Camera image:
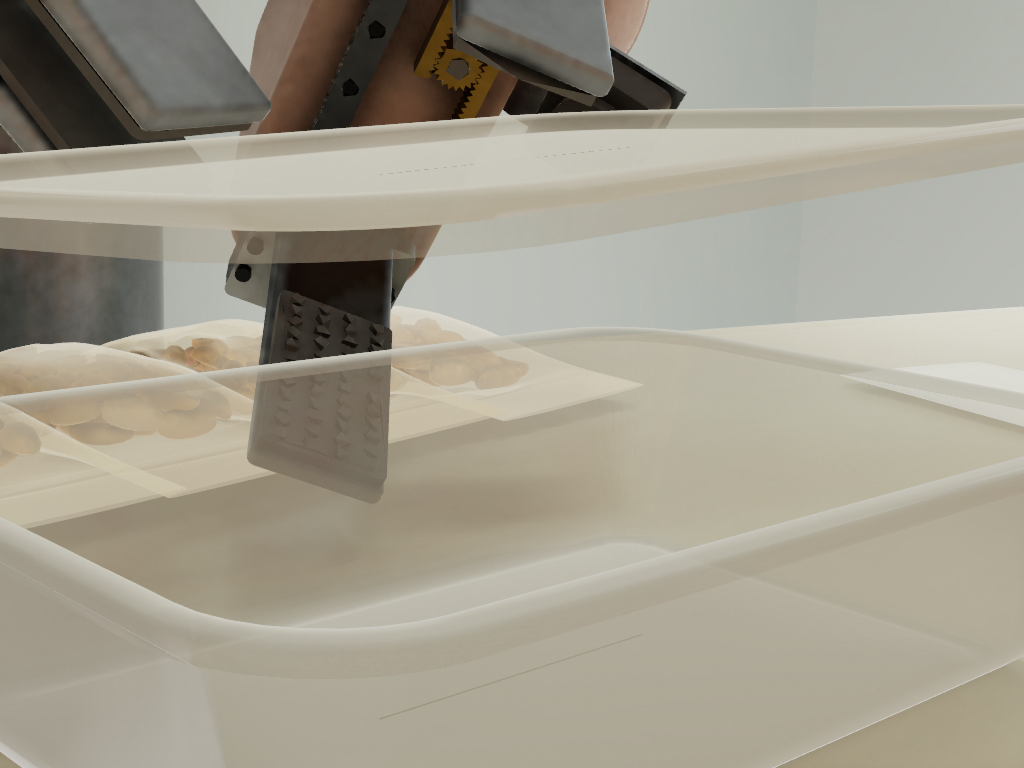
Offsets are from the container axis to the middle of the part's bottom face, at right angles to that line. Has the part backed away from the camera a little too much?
No

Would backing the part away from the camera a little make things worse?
No

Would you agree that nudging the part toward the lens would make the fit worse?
Yes

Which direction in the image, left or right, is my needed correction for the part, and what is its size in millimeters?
Right, 3 mm

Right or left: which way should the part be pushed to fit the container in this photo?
It should be pushed to the right.

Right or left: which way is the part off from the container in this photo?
It's off to the left.

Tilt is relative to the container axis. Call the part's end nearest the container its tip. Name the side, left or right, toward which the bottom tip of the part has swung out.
right
